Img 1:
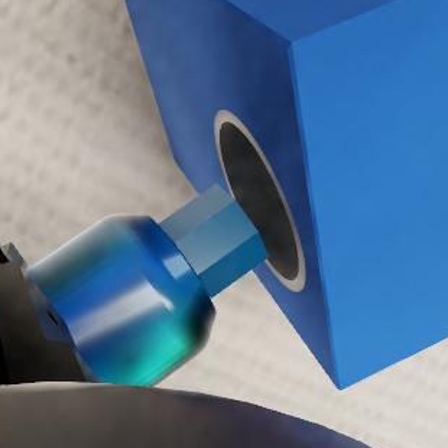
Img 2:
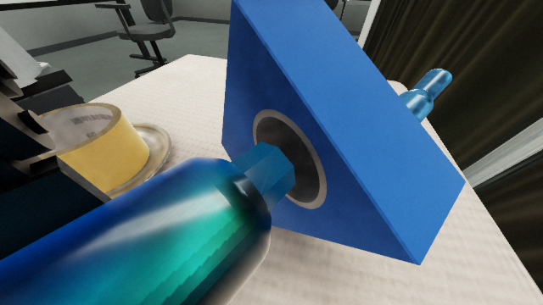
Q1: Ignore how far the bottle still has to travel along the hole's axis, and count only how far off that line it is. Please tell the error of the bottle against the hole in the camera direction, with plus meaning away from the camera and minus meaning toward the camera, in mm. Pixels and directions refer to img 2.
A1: -5 mm
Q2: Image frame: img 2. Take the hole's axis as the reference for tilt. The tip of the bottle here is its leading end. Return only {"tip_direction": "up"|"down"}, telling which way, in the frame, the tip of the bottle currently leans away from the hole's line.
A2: {"tip_direction": "up"}
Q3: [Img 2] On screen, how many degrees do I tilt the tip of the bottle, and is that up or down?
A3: 8°, down
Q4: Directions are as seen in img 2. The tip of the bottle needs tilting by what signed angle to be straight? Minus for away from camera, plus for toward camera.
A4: +8°
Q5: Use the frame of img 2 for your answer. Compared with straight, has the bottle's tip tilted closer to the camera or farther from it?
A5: Farther from the camera.
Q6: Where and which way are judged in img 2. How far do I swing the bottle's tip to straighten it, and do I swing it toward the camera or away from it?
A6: 8°, toward the camera
